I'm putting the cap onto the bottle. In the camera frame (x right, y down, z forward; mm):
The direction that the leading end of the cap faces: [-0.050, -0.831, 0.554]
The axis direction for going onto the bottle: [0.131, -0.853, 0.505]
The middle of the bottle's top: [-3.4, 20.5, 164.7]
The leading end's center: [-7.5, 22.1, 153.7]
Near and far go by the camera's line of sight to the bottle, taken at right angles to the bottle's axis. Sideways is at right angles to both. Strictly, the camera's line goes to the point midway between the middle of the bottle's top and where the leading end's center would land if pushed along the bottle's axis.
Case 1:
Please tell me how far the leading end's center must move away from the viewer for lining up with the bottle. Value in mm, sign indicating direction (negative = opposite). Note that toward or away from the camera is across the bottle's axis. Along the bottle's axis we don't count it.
+8.4
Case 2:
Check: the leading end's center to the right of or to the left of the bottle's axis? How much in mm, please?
left, 4.0 mm
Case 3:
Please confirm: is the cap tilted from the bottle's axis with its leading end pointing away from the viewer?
yes
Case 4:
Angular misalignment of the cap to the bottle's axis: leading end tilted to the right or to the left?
left
